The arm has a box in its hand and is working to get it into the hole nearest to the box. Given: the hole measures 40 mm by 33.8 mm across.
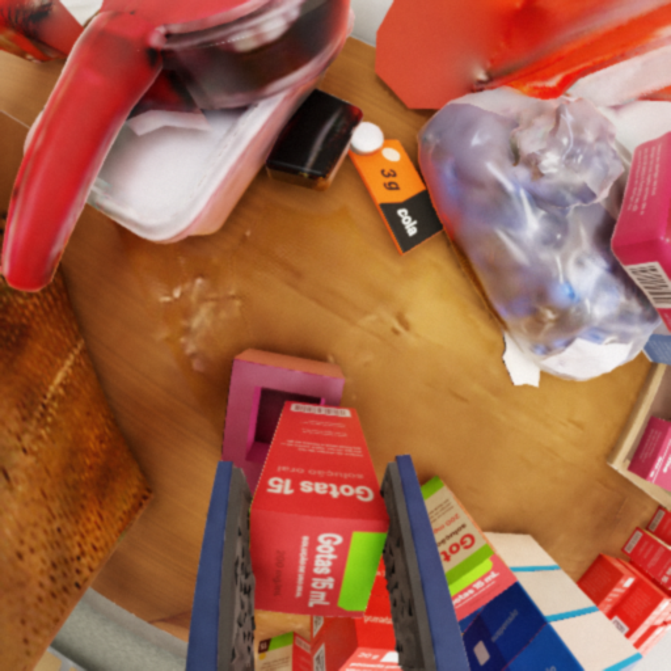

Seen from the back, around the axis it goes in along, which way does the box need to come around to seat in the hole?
Clockwise
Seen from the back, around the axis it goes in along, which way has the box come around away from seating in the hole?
Counterclockwise
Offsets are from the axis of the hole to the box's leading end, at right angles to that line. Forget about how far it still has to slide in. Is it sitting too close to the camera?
No
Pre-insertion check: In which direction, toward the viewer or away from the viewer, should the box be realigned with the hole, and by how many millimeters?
Toward the viewer, 3.1 mm
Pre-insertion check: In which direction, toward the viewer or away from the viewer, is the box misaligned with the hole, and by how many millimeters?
Away from the viewer, 3.1 mm
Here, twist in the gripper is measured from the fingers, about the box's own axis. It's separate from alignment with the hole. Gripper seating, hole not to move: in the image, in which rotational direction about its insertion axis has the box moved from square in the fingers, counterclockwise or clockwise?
Clockwise
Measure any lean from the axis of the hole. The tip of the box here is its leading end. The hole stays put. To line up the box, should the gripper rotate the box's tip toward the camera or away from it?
Rotate the tip 1.7° away from the camera.
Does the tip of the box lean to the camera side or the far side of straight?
It leans to the camera side, by 1.7°.
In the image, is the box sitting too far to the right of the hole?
Yes
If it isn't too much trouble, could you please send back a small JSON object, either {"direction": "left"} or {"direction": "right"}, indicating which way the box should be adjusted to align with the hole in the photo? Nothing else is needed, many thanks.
{"direction": "left"}
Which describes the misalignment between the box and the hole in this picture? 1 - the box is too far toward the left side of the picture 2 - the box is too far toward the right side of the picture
2
